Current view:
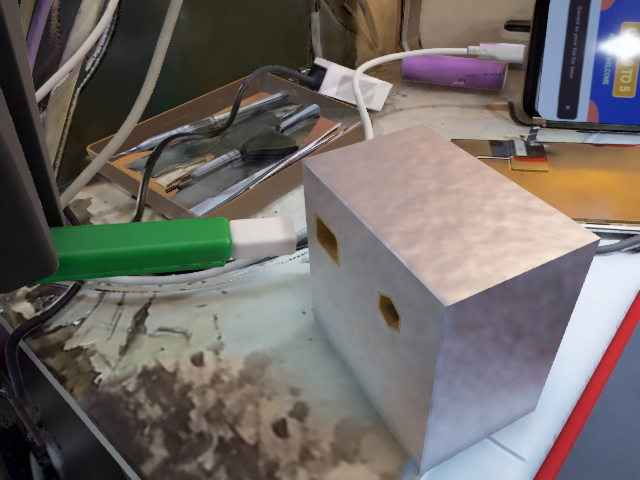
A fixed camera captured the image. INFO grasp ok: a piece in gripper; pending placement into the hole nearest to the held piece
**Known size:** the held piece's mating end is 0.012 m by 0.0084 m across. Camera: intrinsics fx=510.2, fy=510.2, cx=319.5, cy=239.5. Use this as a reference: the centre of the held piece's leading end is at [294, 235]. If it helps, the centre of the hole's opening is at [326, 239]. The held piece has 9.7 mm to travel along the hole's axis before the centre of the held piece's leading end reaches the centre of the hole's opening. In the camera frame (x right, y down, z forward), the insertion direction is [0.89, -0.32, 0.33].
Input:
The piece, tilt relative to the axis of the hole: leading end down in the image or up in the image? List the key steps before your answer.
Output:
Leading end at [294, 235]
50 mm back along its center line: [96, 250]
If it were straight, that would be at [104, 300]
The difference has a component of 50.8 px up in the image
At about 4.11 px/mm, that's 50.8 / 4.11 = 12.4 mm
Its tail end leans asin(12.4 / 50) = 14° that way, so its leading end points down in the image
Answer: Down

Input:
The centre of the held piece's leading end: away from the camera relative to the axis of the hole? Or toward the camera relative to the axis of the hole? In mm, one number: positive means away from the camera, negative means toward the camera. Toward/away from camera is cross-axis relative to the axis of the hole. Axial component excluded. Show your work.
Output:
Leading end at [294, 235], hole at [326, 239]
Gap along the axis ≈ 9.7 mm
Pushed straight in, it lands at [325, 224]
Its miss has a component of 4.1 px toward the camera
Scale that way ≈ 1.23 px/mm
Offset = 4.1 / 1.23 = 3.3 mm
Answer: -3.3

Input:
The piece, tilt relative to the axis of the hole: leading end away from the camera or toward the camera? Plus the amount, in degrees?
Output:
5 degrees toward

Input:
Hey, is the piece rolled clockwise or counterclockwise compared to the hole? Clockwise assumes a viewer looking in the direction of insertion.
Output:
Clockwise

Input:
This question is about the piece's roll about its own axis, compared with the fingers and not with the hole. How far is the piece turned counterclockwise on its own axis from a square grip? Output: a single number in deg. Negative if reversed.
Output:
-7
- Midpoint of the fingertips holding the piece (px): [37, 261]
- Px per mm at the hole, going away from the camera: 1.2
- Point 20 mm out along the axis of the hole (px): [261, 262]
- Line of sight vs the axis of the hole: 70 degrees
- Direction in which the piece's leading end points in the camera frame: [0.97, -0.08, 0.25]
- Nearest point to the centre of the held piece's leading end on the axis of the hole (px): [295, 250]
